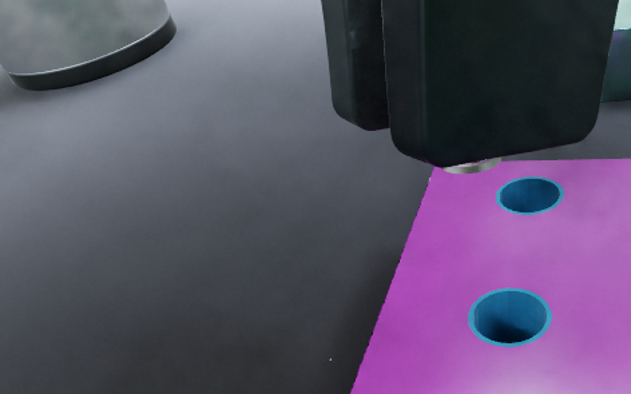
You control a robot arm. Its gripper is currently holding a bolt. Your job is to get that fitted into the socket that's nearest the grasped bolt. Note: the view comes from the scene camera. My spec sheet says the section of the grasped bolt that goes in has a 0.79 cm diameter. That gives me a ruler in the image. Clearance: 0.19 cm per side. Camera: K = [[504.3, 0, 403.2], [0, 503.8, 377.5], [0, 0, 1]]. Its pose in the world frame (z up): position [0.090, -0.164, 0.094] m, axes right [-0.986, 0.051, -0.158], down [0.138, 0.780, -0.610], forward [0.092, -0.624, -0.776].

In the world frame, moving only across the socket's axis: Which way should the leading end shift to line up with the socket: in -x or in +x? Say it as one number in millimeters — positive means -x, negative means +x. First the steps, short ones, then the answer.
Move right ≈ 4.9 mm, along [-0.99, 0.14, 0.00]
Move away from the camera ≈ -2.9 mm, along [-0.14, -0.99, 0.00]
x: 4.9 × -0.99 + -2.9 × -0.14 = -4.4 mm
So: 4.4
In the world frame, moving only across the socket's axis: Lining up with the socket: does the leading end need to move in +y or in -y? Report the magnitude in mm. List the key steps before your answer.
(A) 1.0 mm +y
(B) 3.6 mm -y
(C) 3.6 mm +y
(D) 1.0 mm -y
Move right ≈ 4.9 mm, along [-0.99, 0.14, 0.00]
Move away from the camera ≈ -2.9 mm, along [-0.14, -0.99, 0.00]
y: 4.9 × 0.14 + -2.9 × -0.99 = 3.6 mm
So: C
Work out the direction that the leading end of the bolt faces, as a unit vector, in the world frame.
[0.02, 0.11, -0.99]
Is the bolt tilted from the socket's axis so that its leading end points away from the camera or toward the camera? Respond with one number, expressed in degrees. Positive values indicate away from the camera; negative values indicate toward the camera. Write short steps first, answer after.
Leading end at (470, 159)
10 mm back along its center line: (465, 71)
If it were straight, that would be at (465, 75)
The difference has a component of 4.1 px away from the camera
At about 3.8 px/mm, that's 4.1 / 3.8 = 1.1 mm
Its upper end leans asin(1.1 / 10) = 6° that way, so its leading end points toward the camera
So: -6
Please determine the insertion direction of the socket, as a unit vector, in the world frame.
[0.00, 0.00, -1.00]
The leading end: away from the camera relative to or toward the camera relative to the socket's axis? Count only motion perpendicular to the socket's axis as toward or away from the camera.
Away
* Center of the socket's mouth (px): (509, 315)
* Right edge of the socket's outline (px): (546, 314)
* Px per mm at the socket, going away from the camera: 4.5
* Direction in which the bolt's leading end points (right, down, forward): [0.14, 0.69, 0.71]
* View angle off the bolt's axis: 67°
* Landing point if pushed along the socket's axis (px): (478, 304)
